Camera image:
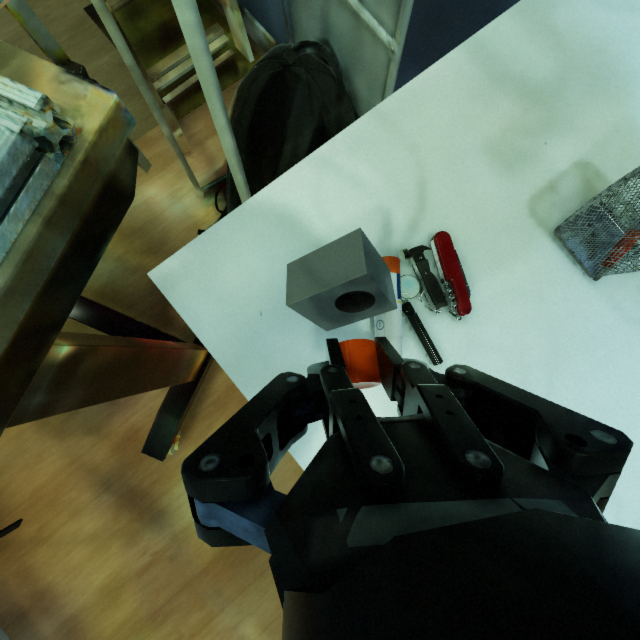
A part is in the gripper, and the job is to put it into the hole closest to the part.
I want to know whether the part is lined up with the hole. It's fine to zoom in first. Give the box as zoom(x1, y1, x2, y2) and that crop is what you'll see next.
zoom(270, 280, 420, 430)
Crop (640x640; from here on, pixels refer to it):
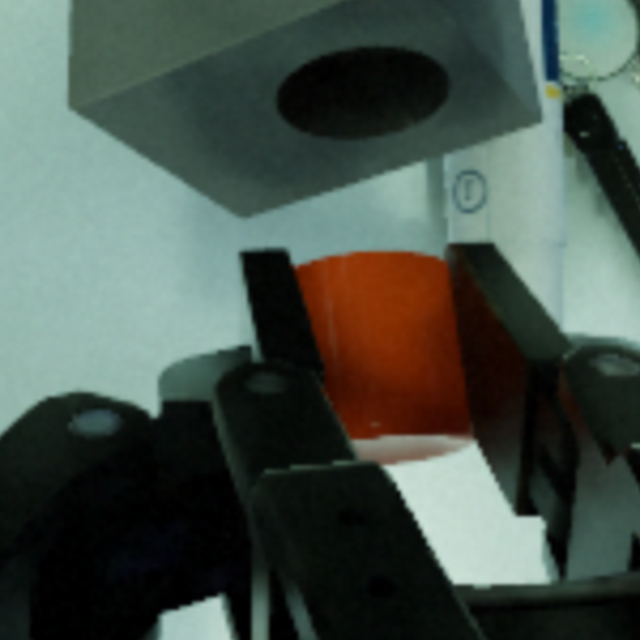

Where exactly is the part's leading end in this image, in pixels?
(360, 280)

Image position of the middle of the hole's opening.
(362, 96)

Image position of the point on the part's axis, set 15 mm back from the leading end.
(371, 380)

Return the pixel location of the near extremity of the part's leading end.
(356, 251)

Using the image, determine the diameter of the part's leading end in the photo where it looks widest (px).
184

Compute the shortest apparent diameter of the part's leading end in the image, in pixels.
55

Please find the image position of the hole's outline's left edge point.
(276, 106)

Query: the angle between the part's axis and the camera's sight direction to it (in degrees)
73

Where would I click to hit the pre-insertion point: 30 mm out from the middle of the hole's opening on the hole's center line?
(382, 266)

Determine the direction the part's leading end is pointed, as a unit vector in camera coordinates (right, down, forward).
[-0.06, -0.92, 0.40]

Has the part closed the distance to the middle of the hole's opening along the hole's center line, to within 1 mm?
No

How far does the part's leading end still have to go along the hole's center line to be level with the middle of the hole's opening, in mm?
32.1 mm

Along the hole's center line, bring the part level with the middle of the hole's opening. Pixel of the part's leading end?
(341, 97)

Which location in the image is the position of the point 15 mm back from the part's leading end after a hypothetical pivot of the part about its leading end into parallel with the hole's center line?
(370, 378)

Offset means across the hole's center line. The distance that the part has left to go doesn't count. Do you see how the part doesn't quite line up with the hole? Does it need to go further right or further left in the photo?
It needs to go further right.

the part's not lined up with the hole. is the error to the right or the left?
to the left

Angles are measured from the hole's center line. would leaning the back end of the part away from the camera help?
no

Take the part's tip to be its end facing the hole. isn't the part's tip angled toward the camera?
yes

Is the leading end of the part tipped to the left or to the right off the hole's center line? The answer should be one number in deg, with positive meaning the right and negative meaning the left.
-1

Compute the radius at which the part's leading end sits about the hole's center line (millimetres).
3.5
